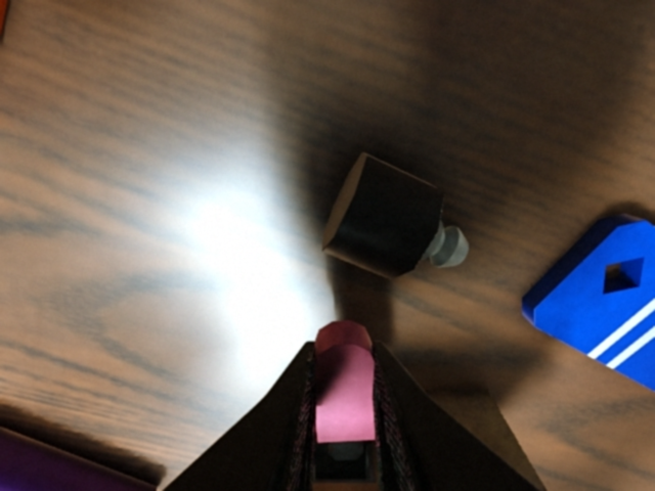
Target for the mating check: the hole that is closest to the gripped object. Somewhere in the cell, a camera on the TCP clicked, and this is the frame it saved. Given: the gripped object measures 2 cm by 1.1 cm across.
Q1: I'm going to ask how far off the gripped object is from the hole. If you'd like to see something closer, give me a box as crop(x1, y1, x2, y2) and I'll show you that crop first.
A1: crop(250, 281, 460, 491)
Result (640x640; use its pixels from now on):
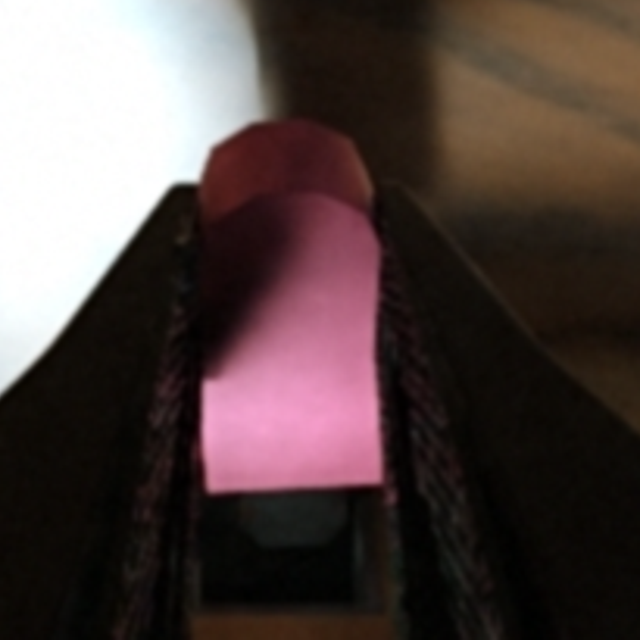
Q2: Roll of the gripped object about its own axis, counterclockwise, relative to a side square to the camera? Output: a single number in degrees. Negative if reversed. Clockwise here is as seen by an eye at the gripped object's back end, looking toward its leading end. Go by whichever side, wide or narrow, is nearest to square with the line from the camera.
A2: 3.2
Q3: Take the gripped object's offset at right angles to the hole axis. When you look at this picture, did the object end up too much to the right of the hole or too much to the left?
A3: right
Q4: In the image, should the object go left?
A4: Yes
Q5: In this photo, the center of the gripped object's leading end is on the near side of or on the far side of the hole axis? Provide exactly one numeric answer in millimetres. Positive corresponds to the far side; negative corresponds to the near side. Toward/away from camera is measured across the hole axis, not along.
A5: 2
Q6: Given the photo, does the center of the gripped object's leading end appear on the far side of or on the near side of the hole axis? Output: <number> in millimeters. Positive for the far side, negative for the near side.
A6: 2
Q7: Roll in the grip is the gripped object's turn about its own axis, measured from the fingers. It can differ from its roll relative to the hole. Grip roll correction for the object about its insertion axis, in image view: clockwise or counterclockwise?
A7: clockwise
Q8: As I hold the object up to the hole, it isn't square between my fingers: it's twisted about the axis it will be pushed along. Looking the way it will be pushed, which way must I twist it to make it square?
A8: Clockwise
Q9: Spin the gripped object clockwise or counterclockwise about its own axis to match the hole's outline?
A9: Clockwise
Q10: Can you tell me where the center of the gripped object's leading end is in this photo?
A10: (293,526)
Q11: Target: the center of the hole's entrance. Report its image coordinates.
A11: (275,547)
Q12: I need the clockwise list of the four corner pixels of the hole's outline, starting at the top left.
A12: (193,496), (356,496), (367,603), (187,604)
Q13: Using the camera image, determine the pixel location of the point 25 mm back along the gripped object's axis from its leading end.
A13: (290,389)
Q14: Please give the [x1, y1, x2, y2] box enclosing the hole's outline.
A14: [187, 496, 367, 604]
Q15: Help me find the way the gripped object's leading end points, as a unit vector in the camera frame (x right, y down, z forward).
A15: [0.04, 0.92, 0.40]
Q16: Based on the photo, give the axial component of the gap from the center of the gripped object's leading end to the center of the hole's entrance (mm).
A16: 1
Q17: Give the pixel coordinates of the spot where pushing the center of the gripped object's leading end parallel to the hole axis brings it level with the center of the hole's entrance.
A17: (293,531)
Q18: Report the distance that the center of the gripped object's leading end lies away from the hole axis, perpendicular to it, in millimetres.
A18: 3
